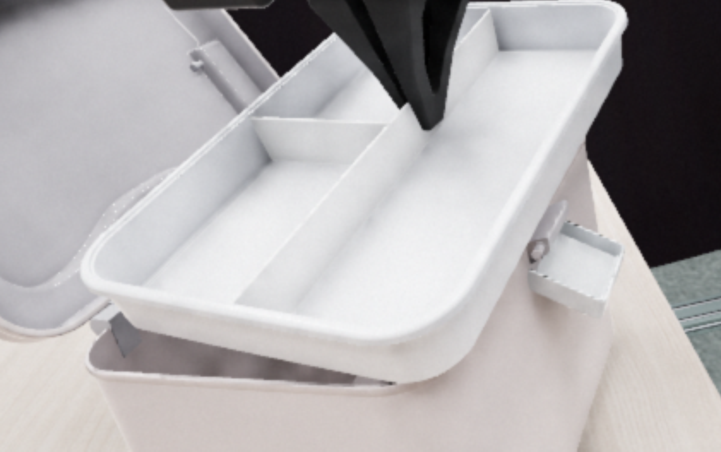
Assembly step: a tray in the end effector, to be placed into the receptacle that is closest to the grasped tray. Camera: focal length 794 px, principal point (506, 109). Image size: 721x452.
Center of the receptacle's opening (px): (374, 222)
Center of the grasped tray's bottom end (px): (404, 171)
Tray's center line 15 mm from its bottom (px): (394, 142)
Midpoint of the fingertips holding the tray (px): (429, 126)
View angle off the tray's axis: 58.3 deg
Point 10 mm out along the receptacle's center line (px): (368, 202)
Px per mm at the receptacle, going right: 2.3
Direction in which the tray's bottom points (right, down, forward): [0.22, 0.84, 0.49]
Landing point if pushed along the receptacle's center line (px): (417, 221)

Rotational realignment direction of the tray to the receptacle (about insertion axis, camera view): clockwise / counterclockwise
counterclockwise

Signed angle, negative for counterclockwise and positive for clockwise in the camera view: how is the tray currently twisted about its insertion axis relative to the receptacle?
6.5°

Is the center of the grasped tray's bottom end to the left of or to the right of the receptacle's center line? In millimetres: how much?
18.4 mm right

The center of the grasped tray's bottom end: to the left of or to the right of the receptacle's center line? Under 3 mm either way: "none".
Right

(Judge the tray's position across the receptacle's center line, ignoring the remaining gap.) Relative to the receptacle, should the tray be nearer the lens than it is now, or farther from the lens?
Farther

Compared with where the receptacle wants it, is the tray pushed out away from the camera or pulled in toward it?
Pulled in

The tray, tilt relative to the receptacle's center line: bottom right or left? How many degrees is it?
3.8 deg right

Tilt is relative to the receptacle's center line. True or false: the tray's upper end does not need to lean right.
false

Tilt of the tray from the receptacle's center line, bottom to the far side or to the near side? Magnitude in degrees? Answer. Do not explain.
11.0 deg to the far side

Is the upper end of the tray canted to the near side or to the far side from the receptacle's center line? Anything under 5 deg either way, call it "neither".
Near side
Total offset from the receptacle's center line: 22.6 mm
